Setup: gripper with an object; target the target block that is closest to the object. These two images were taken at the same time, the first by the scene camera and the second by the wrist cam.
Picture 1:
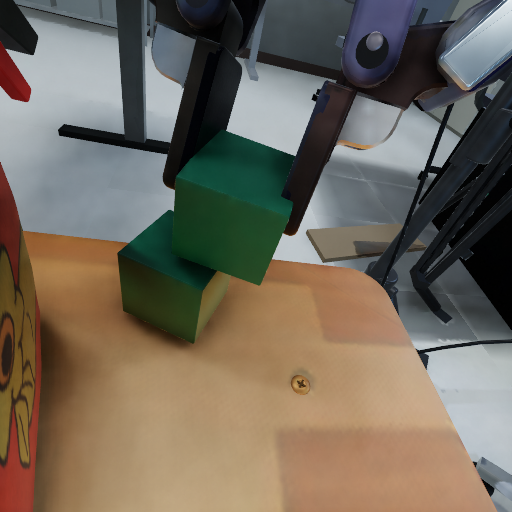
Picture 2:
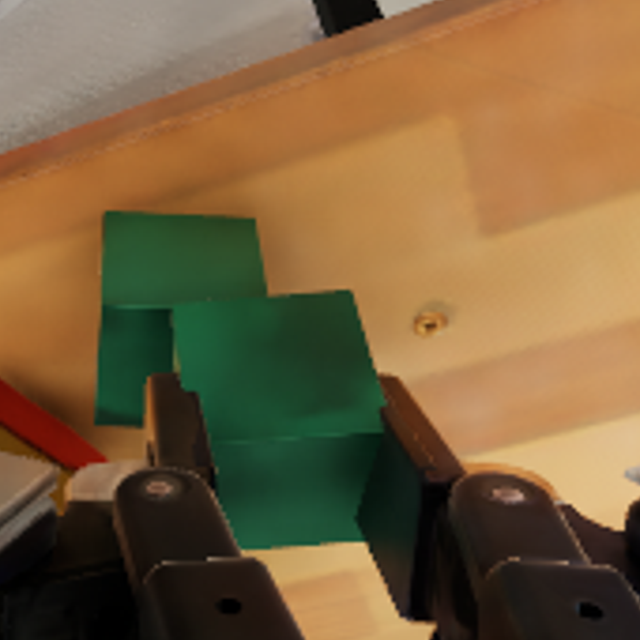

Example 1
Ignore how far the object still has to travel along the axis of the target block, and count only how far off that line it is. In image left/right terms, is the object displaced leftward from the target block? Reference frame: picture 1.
No

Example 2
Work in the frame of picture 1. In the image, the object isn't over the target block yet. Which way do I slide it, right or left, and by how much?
Left, 14.9 mm

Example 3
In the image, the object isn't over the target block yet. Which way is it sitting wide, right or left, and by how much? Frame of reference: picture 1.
Right, 14.9 mm

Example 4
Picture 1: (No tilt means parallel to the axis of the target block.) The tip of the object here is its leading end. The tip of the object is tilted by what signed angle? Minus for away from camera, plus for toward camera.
-7°

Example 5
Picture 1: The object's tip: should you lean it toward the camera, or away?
toward

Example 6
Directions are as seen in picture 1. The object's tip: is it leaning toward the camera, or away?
away

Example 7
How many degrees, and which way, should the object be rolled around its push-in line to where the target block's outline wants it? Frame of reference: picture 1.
7° clockwise.

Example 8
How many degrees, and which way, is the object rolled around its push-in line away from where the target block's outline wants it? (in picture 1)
7° counterclockwise.

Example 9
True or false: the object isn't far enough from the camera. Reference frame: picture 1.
False

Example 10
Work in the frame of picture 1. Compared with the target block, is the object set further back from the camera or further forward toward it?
Further back

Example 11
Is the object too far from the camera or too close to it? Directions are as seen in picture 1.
Too far from the camera, by 2.6 mm.

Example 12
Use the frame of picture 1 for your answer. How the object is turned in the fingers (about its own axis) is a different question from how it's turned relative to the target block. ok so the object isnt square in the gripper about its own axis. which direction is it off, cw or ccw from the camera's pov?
ccw

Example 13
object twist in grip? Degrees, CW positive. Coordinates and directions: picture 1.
-6°

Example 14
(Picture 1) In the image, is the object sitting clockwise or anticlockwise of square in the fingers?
anticlockwise
